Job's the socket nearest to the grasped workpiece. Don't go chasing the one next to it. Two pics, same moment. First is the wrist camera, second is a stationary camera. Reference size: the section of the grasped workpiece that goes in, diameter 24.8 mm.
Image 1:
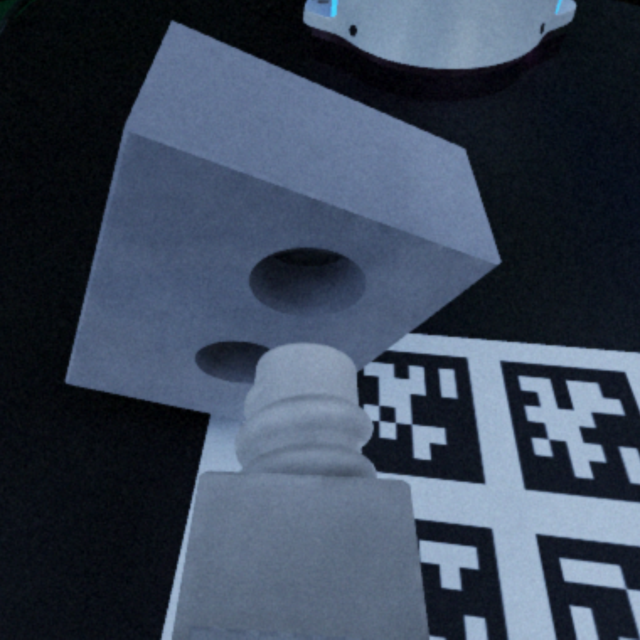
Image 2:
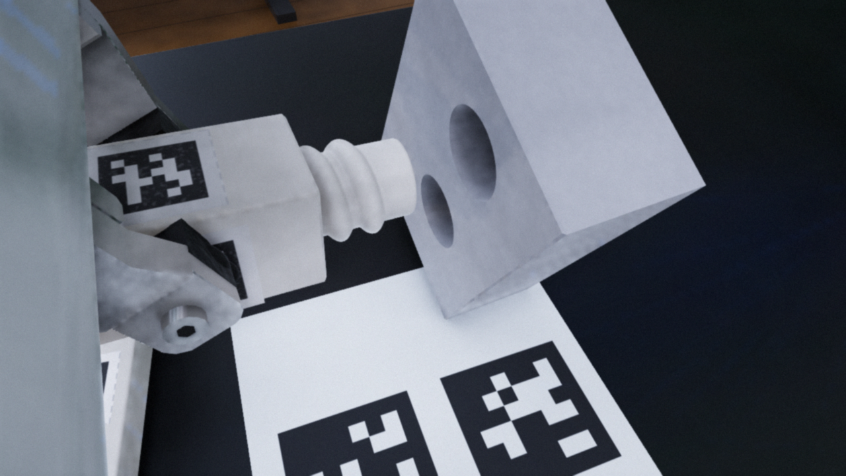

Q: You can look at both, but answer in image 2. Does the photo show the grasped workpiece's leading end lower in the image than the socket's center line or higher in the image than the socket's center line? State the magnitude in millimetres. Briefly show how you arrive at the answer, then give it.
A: Leading end at (402, 176), socket at (471, 153)
Gap along the axis ≈ 20.1 mm
Pushed straight in, it lands at (471, 156)
Its miss has a component of 2.5 px down in the image
Scale that way ≈ 3.75 px/mm
Offset = 2.5 / 3.75 = 0.7 mm
=> 0.7 mm lower
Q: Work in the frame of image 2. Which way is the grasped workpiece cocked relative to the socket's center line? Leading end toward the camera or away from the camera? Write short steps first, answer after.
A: If it were straight, the grasped workpiece would be seen about 74° from end-on
It's seen about 71° from end-on
Its rear end leans 74 - 71 = 3° toward the camera, so its leading end points away from the camera
=> away
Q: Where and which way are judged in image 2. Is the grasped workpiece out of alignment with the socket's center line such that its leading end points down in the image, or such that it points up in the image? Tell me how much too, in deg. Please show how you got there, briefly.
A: Leading end at (402, 176)
50 mm back along its center line: (199, 222)
If it were straight, that would be at (203, 234)
The difference has a component of 12.3 px up in the image
At about 4.39 px/mm, that's 12.3 / 4.39 = 2.8 mm
Its rear end leans asin(2.8 / 50) = 3° that way, so its leading end points down in the image
=> 3° down
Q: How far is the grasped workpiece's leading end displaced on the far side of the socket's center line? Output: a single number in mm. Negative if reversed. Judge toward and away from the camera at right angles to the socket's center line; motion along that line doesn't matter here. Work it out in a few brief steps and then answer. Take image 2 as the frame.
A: Image 2: leading end at (402, 176), socket at (471, 153)
Image 1: leading end at (306, 369), socket at (307, 285)
Let g be the gap along the axis, d the offset away from image 2's camera, and s the offset downward in image 2
s ≈ 0.7 mm
In image 2 it looks 18.6 mm out along the axis: 0.92 g + 0.4 d = 18.6
In image 1 it looks 0.1 mm across the axis (right is positive): -0.72 d + 0.69 s = 0.1
Solving: g = 20.0 mm, d = 0.5 mm
=> 0.5
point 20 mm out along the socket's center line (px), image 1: (305, 366)
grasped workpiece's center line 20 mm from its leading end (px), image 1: (303, 473)
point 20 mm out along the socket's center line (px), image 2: (402, 173)
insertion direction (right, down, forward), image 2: [0.91, -0.30, 0.28]
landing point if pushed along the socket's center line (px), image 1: (307, 287)
